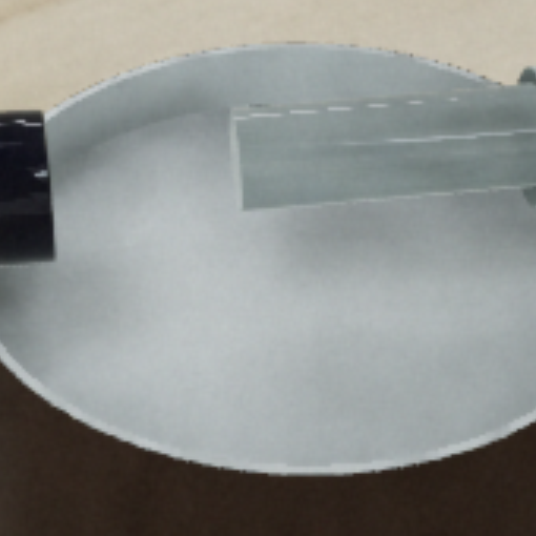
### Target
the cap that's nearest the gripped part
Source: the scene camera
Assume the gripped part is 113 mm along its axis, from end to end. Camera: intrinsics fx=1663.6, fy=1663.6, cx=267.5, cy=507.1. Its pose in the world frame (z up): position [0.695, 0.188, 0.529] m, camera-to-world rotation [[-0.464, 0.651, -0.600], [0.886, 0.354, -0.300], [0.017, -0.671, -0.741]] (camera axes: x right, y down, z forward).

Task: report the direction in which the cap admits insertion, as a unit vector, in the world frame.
[0.58, -0.81, 0.01]
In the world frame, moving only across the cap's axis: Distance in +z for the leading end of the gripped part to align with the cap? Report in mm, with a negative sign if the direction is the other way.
2
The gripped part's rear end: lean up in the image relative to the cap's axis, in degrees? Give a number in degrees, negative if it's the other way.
1
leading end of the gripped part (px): (235, 160)
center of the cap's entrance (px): (50, 186)
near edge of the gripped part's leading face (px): (239, 160)
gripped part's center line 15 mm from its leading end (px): (403, 146)
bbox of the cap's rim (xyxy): [45, 124, 56, 248]
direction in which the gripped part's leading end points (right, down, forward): [-0.99, 0.10, -0.08]
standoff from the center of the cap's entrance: 16 mm
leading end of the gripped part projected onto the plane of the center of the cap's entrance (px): (49, 172)
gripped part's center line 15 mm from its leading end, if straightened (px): (402, 150)
